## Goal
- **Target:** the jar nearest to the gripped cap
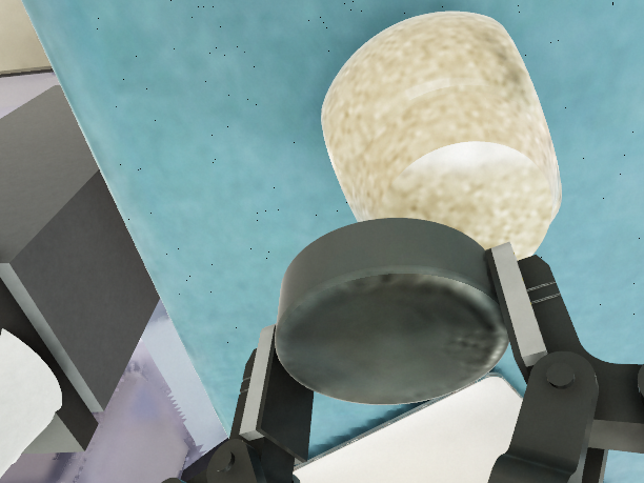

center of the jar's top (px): [464, 224]
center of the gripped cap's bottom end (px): [389, 298]
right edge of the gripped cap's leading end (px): [498, 280]
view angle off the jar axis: 35 deg
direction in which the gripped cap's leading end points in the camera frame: [-0.05, -0.74, 0.67]
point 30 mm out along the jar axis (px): [484, 286]
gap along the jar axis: 16 mm
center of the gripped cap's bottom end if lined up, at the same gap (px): [473, 255]
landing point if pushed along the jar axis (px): [387, 266]

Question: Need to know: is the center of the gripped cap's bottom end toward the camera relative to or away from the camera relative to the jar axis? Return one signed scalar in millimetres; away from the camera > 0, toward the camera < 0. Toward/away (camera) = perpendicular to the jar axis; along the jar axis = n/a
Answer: +11

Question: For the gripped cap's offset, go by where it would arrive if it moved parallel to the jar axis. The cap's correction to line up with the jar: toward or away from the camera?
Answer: Toward

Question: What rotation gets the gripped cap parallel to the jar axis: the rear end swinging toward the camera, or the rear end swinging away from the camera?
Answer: toward

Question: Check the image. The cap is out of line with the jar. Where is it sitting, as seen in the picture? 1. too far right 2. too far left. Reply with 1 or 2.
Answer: 2
